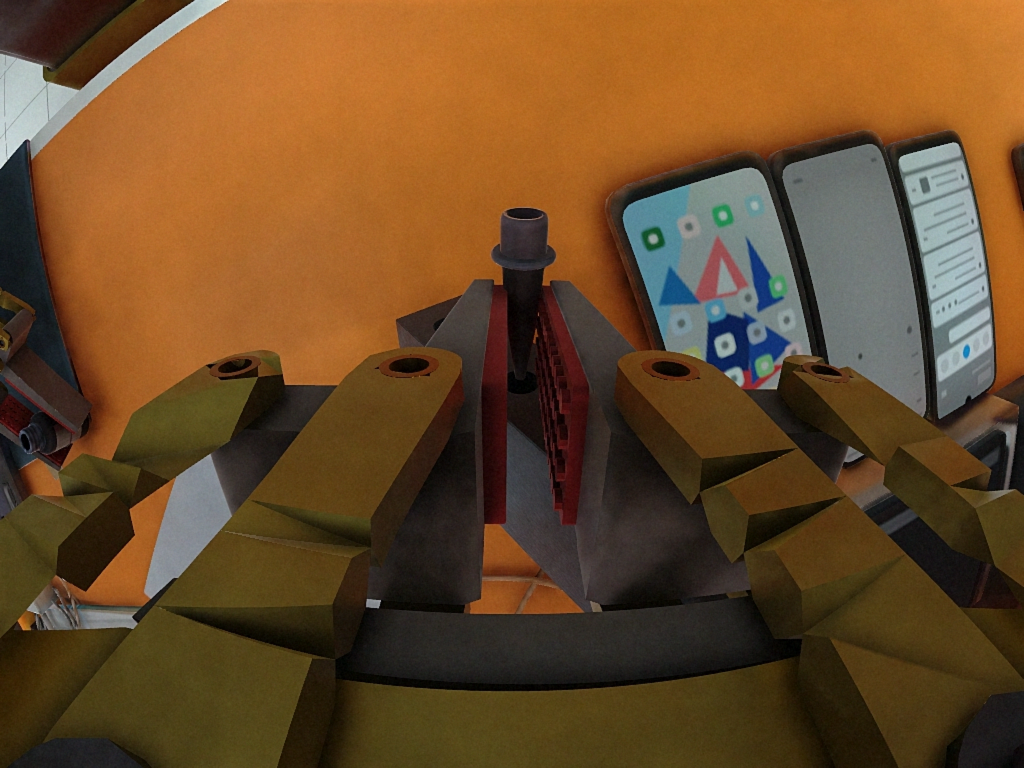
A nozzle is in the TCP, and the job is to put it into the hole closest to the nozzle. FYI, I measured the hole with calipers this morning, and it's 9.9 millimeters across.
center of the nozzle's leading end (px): (520, 378)
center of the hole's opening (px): (520, 381)
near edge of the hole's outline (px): (519, 394)
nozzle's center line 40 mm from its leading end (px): (524, 221)
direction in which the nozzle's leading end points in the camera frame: [-0.01, 0.79, 0.62]
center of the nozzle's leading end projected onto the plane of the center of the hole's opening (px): (519, 395)
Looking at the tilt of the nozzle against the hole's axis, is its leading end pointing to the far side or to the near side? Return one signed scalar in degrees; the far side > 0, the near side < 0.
-1
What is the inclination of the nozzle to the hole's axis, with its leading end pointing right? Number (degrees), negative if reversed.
0
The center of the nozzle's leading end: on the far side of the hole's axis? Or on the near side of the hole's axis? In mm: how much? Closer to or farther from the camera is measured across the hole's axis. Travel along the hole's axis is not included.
near side, 5 mm
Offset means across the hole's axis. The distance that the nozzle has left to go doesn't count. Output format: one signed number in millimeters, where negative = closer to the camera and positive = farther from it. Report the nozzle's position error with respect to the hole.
-5
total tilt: 1 degree
